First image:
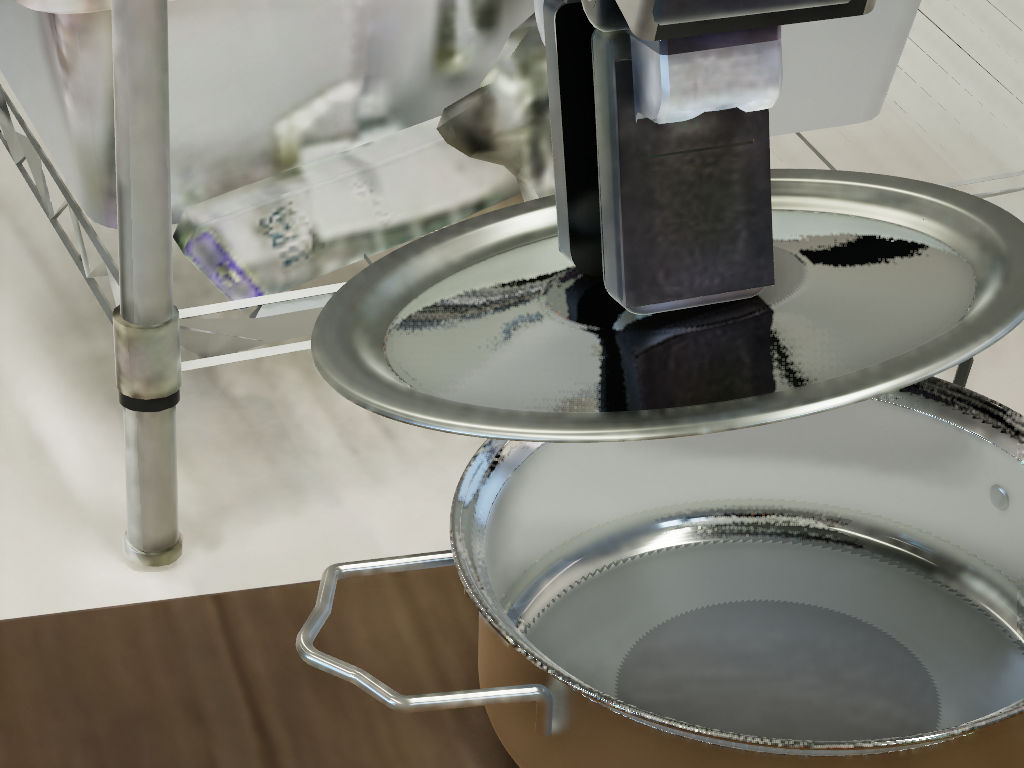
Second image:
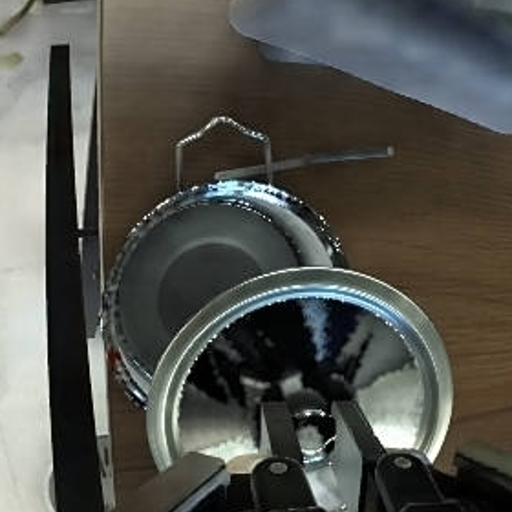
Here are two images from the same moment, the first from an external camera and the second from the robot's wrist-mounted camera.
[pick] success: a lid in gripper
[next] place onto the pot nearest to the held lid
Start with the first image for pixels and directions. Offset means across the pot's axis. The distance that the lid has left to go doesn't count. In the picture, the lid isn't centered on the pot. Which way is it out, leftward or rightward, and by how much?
Leftward, 18.3 mm

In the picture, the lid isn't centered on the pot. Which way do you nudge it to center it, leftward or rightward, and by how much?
Rightward, 18.3 mm

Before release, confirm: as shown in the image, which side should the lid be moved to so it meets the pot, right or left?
Right

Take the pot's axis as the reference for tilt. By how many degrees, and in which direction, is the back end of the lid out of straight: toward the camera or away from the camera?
11°, away from the camera

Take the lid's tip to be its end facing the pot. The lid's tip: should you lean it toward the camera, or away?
away

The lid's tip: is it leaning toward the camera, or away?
toward

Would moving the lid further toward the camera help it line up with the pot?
No

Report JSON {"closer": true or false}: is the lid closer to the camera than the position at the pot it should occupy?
{"closer": true}

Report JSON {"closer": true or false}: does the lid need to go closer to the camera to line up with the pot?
{"closer": false}

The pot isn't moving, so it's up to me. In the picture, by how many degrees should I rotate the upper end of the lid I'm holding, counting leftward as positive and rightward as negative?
-10°

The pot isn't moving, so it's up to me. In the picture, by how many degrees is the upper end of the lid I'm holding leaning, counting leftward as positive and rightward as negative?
10°
